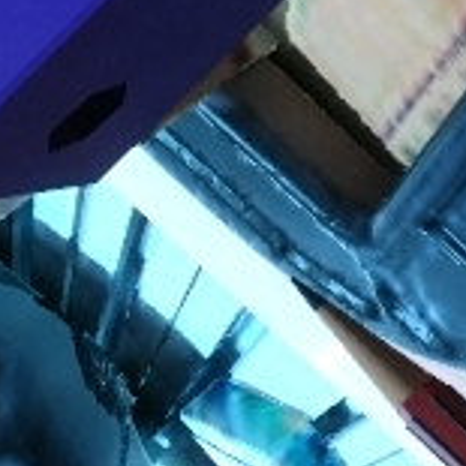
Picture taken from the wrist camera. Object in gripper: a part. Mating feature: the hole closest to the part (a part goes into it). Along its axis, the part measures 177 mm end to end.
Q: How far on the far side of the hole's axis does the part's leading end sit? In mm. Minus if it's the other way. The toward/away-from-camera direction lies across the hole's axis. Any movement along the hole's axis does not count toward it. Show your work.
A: Leading end at (291, 278), hole at (88, 117)
Gap along the axis ≈ 26.2 mm
Pushed straight in, it lands at (108, 111)
Its miss has a component of 8.4 px further from the camera
Scale that way ≈ 2.64 px/mm
Offset = 8.4 / 2.64 = 3.2 mm
Answer: 3.2
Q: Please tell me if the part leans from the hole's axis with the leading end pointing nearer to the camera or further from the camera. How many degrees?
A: 12° further
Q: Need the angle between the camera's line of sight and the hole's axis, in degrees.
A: 75
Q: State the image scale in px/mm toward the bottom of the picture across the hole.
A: 9.5
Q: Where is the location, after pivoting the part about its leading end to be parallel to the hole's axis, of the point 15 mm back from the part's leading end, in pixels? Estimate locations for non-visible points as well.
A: (387, 365)
